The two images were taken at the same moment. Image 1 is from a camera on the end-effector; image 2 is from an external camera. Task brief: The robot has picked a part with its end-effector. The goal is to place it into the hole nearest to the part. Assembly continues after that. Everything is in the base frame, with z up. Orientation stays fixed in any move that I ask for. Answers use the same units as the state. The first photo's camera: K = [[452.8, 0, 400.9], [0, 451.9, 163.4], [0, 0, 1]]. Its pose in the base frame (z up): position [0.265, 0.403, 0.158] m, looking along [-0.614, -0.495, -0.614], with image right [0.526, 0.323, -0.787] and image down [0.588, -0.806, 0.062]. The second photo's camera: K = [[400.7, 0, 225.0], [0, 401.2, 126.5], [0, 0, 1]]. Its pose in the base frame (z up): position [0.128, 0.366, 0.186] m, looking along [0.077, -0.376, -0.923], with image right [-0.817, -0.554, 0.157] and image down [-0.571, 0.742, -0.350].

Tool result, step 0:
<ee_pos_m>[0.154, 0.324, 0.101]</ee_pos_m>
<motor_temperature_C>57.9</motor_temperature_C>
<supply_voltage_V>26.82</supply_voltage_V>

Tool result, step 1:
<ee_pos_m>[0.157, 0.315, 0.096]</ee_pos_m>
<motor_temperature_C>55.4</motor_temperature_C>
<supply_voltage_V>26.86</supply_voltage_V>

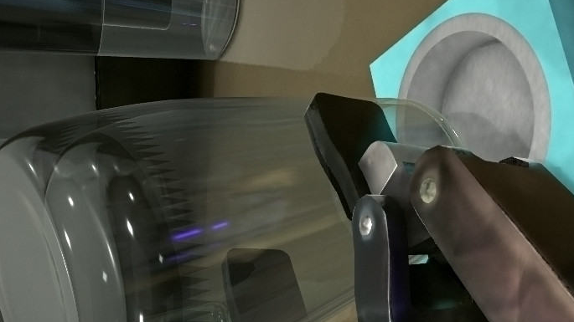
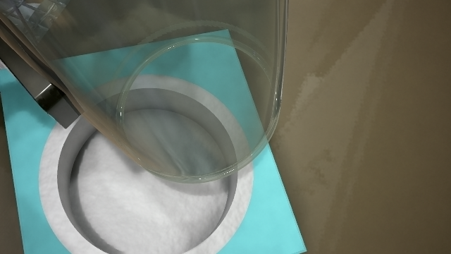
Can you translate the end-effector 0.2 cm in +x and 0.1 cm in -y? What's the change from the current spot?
[0.002, -0.001, 0.000]
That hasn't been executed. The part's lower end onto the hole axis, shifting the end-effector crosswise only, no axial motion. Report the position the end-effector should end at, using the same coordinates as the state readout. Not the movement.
[0.159, 0.343, 0.096]
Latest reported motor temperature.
55.4 C
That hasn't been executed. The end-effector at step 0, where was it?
[0.154, 0.324, 0.101]
